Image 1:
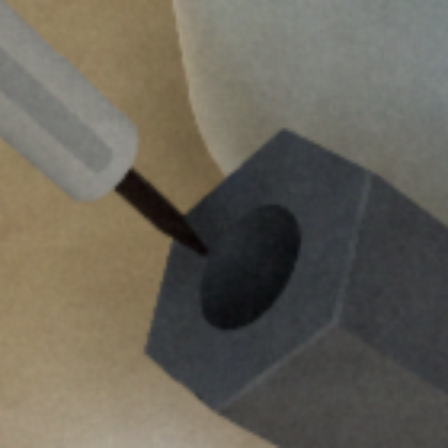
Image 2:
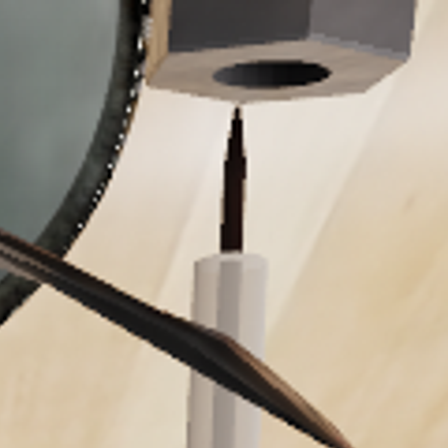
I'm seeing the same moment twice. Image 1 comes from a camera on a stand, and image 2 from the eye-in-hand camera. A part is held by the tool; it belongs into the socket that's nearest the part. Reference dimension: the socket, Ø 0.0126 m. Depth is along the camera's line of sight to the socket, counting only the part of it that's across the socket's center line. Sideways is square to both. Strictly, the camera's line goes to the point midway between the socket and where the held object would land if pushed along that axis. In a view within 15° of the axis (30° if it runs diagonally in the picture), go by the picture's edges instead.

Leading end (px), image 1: (204, 252)
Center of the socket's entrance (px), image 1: (248, 267)
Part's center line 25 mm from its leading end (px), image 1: (35, 100)
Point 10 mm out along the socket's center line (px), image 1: (174, 220)
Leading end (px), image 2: (237, 106)
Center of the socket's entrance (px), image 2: (270, 75)
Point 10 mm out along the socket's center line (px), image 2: (261, 179)
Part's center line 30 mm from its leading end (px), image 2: (224, 394)
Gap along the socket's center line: 3 mm
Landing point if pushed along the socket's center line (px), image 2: (239, 80)
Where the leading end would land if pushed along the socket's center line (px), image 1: (222, 263)
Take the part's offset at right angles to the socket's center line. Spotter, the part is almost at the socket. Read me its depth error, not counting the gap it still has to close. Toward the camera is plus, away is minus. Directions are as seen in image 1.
-4 mm
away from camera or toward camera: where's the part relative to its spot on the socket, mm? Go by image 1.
away from camera, 4 mm
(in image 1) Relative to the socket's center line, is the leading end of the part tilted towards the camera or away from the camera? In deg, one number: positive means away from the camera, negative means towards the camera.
5.1
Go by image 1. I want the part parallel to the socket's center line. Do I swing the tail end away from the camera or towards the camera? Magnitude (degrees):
Away, 5.1 degrees
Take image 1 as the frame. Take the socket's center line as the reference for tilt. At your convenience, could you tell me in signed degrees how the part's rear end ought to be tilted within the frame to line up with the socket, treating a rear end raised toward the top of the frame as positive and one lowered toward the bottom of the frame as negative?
-7.2°
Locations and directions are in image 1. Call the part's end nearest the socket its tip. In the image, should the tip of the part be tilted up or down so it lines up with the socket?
up
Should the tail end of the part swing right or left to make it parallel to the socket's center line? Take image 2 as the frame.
Left
